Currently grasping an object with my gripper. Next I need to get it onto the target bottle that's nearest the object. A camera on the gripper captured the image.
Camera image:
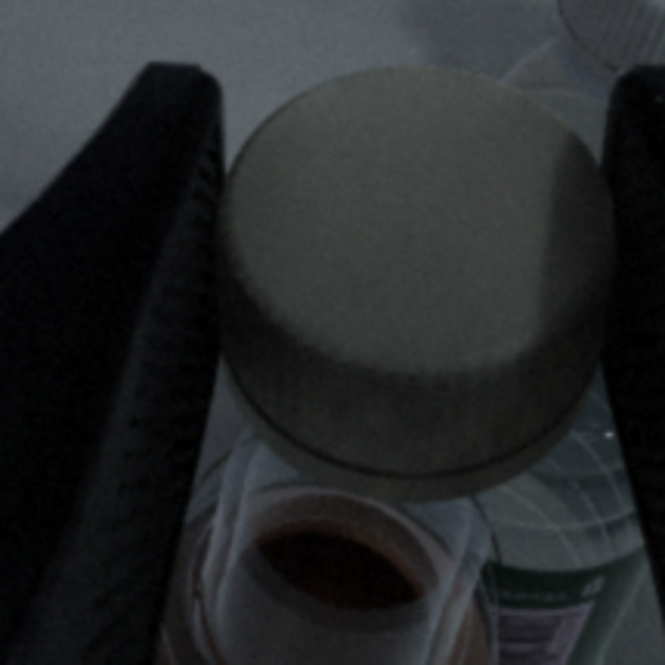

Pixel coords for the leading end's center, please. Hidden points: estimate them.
(411, 324)
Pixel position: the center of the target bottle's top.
(359, 498)
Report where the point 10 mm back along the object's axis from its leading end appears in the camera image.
(415, 247)
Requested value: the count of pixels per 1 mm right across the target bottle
10.9
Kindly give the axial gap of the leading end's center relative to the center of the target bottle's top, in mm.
24
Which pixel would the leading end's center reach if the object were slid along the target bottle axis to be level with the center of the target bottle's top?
(360, 496)
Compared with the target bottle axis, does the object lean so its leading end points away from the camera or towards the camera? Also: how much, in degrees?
6° away
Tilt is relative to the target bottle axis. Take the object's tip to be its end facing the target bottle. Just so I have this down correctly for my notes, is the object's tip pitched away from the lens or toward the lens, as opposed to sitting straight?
Away
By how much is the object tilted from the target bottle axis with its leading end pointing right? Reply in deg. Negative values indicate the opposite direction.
8
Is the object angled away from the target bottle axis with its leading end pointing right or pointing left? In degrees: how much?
8° right
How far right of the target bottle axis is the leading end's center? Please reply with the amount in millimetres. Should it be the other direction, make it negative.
0
